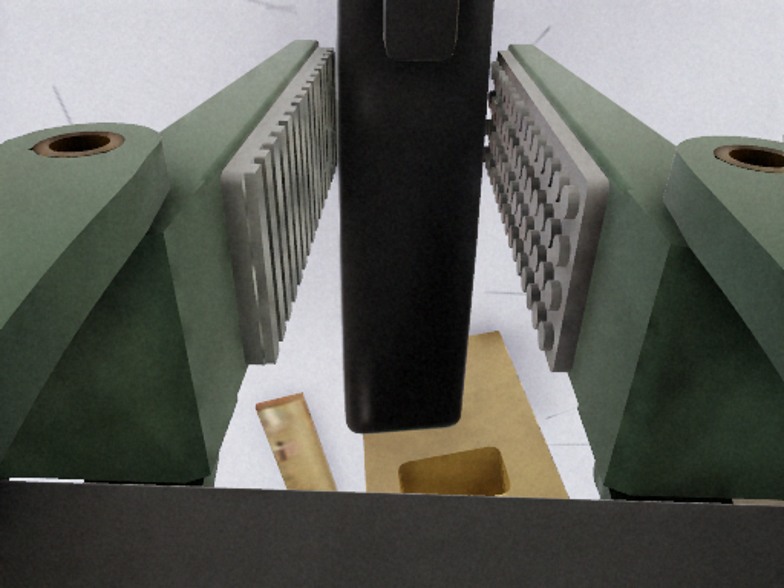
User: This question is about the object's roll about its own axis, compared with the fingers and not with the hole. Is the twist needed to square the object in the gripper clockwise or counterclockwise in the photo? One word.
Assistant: clockwise
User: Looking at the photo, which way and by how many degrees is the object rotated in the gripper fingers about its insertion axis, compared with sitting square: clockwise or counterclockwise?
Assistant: counterclockwise, 8°
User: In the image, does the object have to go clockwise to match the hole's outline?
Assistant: Yes.
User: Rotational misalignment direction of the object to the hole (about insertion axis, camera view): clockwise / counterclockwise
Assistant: counterclockwise
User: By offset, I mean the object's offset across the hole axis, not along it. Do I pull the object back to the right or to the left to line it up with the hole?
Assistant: right
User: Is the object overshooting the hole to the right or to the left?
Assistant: left
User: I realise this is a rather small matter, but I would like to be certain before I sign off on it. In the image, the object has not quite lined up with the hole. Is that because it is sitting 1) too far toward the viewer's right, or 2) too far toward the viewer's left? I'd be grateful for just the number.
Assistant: 2
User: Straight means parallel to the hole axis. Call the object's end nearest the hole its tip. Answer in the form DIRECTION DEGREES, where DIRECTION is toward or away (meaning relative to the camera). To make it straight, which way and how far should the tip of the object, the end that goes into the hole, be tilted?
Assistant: toward 2
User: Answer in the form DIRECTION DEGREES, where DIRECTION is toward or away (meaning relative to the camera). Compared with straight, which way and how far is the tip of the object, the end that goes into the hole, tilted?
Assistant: away 2
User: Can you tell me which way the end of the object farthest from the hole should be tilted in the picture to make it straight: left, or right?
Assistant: Left
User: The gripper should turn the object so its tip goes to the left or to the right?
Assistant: So the tip goes to the right.
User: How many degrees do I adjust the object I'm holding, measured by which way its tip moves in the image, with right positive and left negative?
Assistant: 11°
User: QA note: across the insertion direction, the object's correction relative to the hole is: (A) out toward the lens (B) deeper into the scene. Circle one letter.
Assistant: A
